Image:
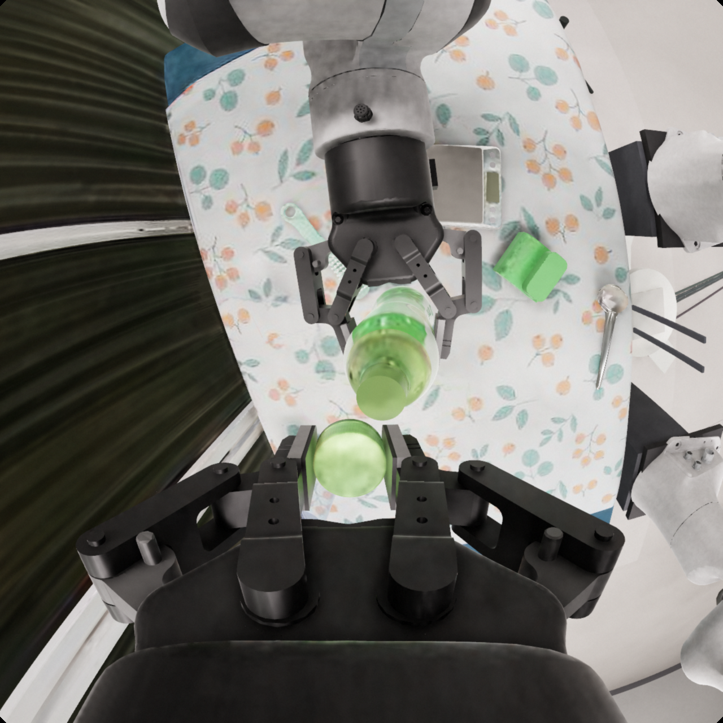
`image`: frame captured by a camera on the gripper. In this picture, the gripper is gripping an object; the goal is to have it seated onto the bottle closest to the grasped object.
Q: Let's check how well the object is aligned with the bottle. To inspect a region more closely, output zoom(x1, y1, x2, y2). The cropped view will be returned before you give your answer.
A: zoom(290, 370, 440, 520)
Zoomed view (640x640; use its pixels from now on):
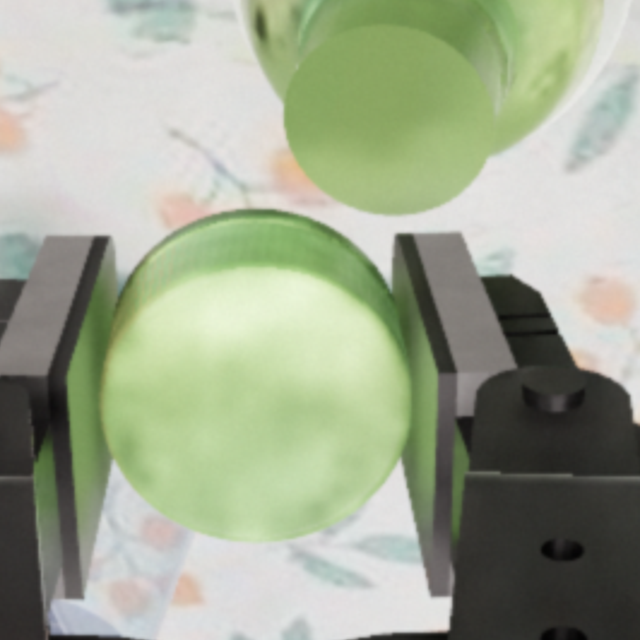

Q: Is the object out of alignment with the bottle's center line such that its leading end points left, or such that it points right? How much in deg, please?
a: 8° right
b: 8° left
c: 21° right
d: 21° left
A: b

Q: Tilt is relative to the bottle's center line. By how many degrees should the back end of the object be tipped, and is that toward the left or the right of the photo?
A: 8°, toward the left.

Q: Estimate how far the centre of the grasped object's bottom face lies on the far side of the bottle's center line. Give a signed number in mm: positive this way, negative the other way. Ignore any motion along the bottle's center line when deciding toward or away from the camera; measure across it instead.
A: 13.6

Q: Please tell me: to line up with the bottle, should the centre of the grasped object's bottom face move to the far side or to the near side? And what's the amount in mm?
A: near side, 13.6 mm

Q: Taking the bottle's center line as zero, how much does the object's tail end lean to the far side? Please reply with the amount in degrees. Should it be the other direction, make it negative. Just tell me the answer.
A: -15

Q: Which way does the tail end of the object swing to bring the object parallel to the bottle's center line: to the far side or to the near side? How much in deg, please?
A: far side, 15°
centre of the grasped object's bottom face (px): [256, 345]
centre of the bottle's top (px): [388, 123]
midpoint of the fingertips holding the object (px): [255, 345]
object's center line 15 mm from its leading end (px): [256, 404]
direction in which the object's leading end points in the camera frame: [-0.03, -0.13, 0.99]

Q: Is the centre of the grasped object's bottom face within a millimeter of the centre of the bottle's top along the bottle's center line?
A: no
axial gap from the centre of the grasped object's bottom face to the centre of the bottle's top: 31.6 mm
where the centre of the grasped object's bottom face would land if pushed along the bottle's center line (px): [308, 201]
